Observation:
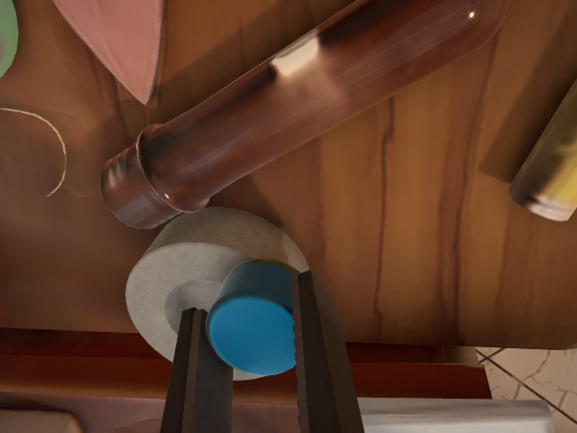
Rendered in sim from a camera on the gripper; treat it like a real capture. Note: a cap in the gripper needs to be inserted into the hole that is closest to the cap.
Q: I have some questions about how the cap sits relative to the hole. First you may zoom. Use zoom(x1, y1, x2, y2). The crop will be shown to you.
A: zoom(110, 50, 470, 410)
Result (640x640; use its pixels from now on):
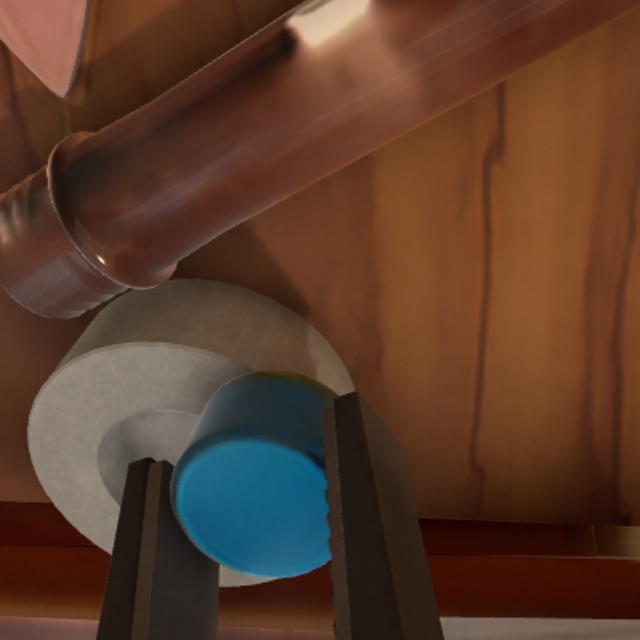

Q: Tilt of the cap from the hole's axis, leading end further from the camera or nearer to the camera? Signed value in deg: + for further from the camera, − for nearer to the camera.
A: +6

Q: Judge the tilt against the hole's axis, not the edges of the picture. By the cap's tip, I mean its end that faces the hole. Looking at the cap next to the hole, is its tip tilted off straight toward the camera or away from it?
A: Its tip is tilted off away from the camera.

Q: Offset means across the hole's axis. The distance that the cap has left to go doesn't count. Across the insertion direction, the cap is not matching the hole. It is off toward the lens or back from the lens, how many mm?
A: Toward the lens, 23.1 mm.

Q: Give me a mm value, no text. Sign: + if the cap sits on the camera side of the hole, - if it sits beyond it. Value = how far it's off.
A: 23.1

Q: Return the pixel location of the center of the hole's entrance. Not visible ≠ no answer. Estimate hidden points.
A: [181, 478]

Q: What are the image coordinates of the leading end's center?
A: [281, 440]

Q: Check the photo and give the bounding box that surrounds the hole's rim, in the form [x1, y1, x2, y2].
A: [97, 408, 268, 540]

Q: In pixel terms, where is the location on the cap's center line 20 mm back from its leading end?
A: [259, 508]

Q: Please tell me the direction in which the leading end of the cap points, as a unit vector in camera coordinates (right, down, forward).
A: [0.15, -0.42, 0.90]

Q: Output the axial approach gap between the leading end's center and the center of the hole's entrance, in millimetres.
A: 2.9 mm

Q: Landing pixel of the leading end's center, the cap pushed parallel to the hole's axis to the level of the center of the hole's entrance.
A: [284, 430]
